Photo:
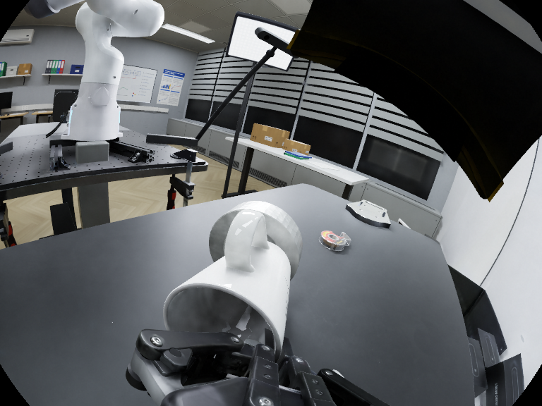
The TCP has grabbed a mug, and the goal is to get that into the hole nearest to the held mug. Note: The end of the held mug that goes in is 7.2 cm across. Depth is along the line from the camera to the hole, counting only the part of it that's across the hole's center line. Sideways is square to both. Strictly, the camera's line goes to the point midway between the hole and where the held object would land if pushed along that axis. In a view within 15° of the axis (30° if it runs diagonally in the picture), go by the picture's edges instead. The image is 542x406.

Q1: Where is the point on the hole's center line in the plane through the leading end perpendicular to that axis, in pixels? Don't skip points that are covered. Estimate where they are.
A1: (244, 263)
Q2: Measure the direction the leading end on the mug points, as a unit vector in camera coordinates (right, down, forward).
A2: [0.19, -0.10, 0.98]
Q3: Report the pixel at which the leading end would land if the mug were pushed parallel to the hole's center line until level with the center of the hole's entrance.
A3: (266, 258)
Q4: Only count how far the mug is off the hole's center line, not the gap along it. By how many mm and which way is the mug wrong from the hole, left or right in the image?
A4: 18.8 mm right
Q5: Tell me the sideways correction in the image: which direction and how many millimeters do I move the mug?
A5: Left, 18.8 mm
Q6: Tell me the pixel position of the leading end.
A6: (261, 267)
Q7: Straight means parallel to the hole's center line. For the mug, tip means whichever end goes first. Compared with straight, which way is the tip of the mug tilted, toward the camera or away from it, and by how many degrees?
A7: Away from the camera, 11°
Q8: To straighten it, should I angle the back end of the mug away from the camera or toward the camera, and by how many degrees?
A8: Away from the camera, 11 degrees
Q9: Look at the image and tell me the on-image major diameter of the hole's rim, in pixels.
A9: 60
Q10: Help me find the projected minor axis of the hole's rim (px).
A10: 48
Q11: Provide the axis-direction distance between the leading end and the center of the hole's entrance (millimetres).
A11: 21.1
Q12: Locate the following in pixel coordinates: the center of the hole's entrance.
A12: (250, 254)
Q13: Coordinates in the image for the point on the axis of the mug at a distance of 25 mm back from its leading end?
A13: (255, 276)
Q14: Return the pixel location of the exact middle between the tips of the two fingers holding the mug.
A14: (270, 343)
